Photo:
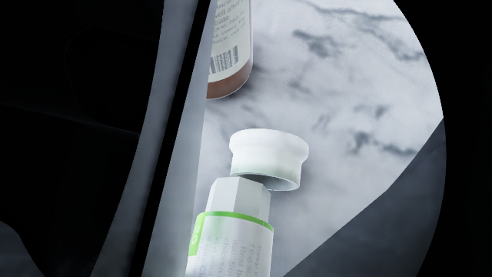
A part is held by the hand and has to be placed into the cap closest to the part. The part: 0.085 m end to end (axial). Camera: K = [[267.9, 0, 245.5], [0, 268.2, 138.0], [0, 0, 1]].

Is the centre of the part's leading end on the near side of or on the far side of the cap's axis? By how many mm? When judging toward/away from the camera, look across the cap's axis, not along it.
near side, 3.0 mm

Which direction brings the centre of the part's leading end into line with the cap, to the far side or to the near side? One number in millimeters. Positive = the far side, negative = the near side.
3.0

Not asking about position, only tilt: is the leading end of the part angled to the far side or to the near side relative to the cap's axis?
far side

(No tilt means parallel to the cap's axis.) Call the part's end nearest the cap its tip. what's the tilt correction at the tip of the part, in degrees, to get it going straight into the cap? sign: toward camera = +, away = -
+13°

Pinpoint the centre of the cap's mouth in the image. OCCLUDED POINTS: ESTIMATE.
[264, 182]

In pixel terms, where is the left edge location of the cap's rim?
[233, 178]

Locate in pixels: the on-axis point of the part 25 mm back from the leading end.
[229, 256]

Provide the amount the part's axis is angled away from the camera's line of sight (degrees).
67°

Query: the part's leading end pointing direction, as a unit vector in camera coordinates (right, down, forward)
[0.15, -0.82, 0.55]

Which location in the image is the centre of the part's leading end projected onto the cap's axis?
[262, 194]

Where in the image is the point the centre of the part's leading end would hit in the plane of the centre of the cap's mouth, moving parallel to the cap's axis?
[242, 177]
